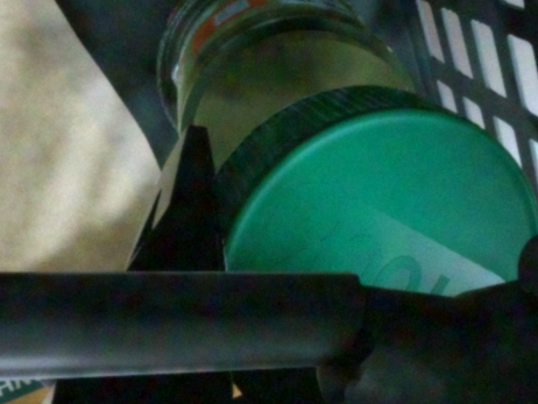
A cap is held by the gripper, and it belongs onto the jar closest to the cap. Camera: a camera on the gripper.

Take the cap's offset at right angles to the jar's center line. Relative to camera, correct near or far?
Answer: Near
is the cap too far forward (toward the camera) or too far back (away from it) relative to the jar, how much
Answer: too far back, 5 mm
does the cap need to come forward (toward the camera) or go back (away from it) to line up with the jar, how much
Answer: forward, 5 mm
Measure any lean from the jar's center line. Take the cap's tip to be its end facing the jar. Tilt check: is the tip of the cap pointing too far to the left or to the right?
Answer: left
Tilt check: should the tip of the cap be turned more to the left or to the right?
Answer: right
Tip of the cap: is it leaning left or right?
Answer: Left.
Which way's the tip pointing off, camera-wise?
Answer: Away from the camera.
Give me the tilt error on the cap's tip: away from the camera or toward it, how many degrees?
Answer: Away from the camera, 5.9°
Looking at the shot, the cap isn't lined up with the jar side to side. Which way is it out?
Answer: Right
